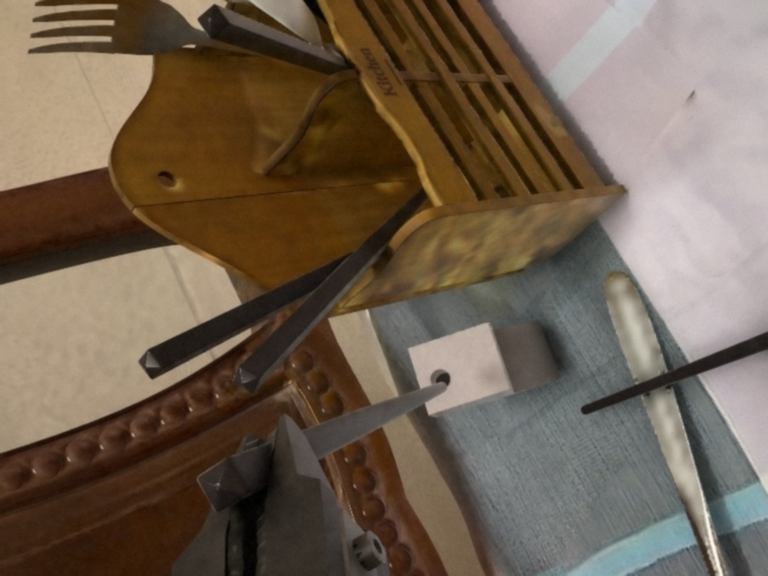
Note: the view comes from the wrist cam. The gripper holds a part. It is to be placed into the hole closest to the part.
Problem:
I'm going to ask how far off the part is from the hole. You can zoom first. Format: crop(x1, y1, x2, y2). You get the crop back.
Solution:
crop(390, 340, 490, 440)
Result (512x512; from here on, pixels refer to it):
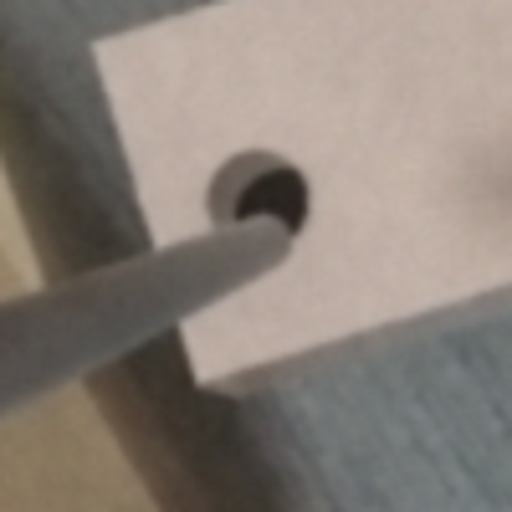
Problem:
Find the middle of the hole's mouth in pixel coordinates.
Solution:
[257, 200]
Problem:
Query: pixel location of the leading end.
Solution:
[267, 240]
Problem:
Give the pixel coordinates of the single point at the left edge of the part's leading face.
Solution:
[239, 241]
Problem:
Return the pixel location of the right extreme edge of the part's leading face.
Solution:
[295, 240]
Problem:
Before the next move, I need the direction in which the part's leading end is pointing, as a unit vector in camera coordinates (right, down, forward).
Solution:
[0.21, 0.04, 0.98]
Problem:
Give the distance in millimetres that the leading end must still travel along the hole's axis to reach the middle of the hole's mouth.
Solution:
Unclear from nearly end-on: roughly 10 to 53 mm. A side view would help.
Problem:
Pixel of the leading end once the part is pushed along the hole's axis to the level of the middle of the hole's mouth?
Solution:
[302, 261]
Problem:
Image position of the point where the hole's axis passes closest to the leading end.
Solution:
[219, 176]
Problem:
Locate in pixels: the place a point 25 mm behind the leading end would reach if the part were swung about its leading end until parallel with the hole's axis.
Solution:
[231, 219]
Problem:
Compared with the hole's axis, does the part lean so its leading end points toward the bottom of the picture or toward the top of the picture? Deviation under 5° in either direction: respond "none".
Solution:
Up
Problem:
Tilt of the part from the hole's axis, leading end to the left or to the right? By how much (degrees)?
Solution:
Right, 2°
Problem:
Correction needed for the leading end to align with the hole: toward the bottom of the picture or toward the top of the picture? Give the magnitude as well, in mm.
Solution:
Up, 5.4 mm
